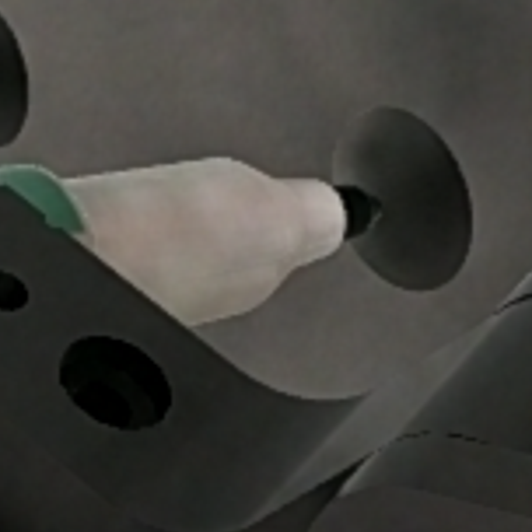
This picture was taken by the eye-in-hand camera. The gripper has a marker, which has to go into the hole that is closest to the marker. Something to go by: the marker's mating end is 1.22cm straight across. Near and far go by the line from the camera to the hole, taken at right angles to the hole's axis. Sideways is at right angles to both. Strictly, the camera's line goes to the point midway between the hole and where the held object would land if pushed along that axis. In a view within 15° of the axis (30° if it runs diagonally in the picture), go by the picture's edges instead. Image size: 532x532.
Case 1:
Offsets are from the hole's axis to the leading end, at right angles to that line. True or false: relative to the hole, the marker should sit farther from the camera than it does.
False
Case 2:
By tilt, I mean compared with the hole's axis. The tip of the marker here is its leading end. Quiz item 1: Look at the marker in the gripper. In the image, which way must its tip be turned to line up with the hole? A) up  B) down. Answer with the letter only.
A
